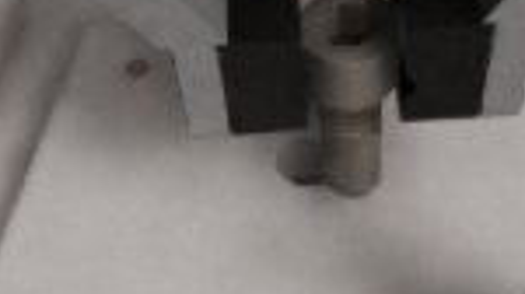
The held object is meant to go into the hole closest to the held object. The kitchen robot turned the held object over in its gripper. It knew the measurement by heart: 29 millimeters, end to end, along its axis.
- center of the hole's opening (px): (305, 161)
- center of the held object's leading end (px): (351, 176)
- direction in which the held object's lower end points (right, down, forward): [0.05, 0.49, 0.87]
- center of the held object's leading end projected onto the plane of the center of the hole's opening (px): (350, 189)
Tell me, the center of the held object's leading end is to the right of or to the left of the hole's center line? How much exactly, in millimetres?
right, 7 mm
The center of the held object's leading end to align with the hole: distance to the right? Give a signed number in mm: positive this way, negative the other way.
-7
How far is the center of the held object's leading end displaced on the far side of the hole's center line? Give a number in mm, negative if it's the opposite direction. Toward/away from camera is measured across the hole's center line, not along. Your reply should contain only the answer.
-5
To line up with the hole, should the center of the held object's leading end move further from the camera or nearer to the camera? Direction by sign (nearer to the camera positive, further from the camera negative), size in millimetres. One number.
-5
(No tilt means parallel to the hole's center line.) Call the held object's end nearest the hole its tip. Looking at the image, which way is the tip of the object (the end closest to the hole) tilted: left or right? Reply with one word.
right
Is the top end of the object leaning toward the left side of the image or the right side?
Left side
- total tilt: 4°
